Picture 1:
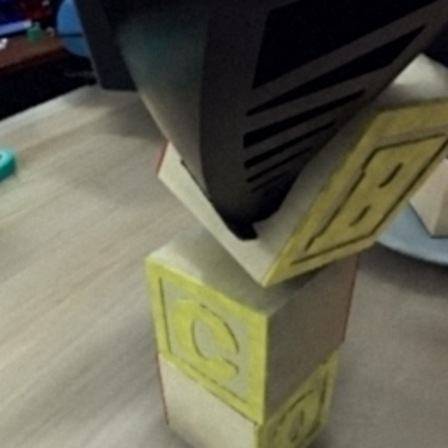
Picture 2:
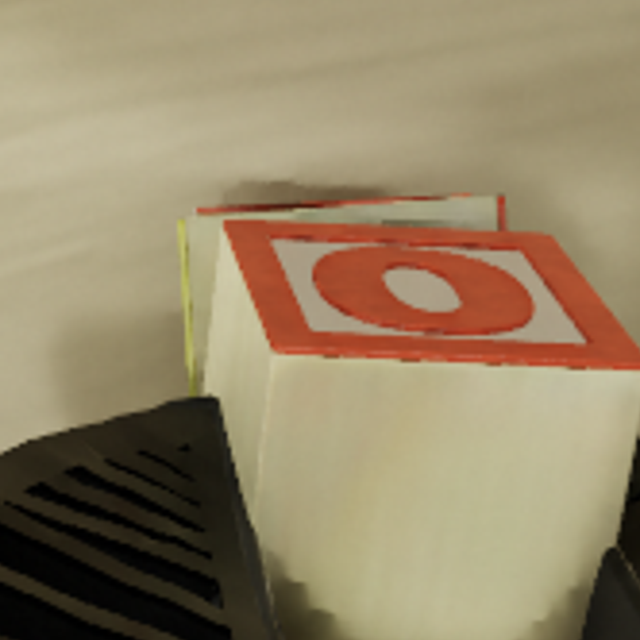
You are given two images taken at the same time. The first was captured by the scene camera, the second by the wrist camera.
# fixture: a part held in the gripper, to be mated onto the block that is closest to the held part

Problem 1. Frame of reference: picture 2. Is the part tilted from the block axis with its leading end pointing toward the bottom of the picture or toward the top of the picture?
up
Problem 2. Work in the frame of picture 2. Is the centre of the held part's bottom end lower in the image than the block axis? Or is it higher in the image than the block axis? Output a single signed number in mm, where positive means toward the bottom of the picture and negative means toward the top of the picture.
2
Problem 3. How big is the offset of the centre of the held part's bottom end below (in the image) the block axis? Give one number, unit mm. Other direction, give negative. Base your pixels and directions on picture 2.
2
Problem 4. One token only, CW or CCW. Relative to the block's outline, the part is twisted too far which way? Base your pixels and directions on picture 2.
CW
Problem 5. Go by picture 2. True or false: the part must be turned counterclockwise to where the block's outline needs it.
True
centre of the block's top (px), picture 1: (250, 246)
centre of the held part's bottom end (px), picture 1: (262, 209)
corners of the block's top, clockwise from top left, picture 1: (146, 256), (238, 198), (362, 235), (266, 315)
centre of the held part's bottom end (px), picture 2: (364, 381)
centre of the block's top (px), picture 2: (350, 359)
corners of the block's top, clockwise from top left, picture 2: (180, 219), (504, 195), (524, 502), (200, 517)
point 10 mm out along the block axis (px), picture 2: (351, 363)
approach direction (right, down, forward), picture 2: [0.21, -0.03, 0.98]
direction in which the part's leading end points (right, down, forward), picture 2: [0.03, -0.38, 0.92]
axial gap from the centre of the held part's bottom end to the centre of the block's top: 8 mm
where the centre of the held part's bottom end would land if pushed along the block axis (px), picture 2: (362, 377)
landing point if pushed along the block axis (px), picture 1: (261, 246)
